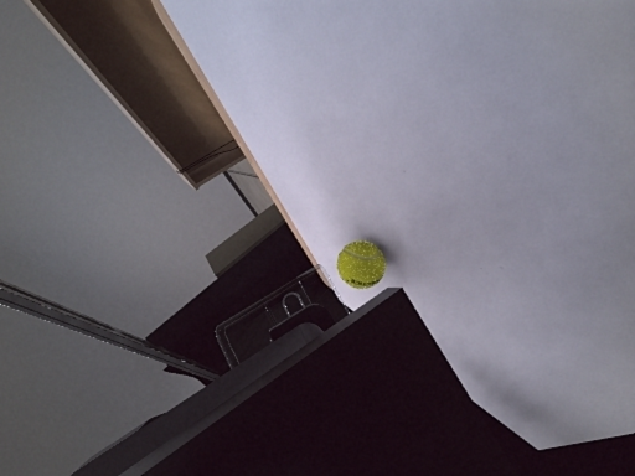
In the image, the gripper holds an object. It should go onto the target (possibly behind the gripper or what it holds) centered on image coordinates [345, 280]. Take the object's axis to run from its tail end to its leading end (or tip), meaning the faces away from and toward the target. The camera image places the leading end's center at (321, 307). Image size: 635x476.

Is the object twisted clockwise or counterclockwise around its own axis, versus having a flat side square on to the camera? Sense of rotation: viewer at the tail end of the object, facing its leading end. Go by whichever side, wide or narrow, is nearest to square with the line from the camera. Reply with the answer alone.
clockwise

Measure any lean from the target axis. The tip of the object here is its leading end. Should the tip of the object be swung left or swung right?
It should be swung left.

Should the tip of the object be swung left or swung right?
It should be swung left.

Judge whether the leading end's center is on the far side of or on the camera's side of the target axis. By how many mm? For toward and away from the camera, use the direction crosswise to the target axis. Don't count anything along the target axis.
Can't tell exactly from this view: probably between 7.0 mm to the camera's side and 18.0 mm to the far side. A closer look or another angle would help.
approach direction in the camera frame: [0.69, -0.64, 0.33]
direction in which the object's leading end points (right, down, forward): [0.85, -0.46, 0.26]
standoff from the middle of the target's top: 47.4 mm
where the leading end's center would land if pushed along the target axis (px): (346, 280)
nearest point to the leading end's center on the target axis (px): (321, 307)
